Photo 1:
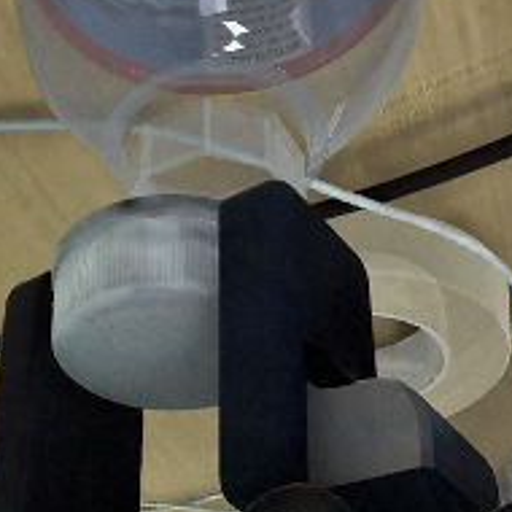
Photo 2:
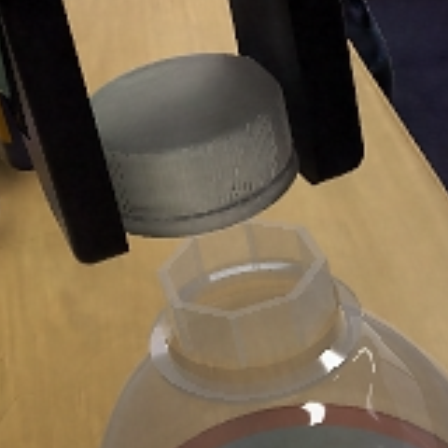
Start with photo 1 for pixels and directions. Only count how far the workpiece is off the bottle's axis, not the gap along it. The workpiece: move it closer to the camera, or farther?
Farther
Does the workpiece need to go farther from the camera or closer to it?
Farther from the camera, by 3.2 mm.
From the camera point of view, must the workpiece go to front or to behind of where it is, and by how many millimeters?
To behind, 3.2 mm
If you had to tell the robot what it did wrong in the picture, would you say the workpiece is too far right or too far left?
I'd say it's too far left.
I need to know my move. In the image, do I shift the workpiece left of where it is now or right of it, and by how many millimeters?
Right of it, 5.1 mm
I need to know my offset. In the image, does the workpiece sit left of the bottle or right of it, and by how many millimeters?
Left of it, 5.1 mm
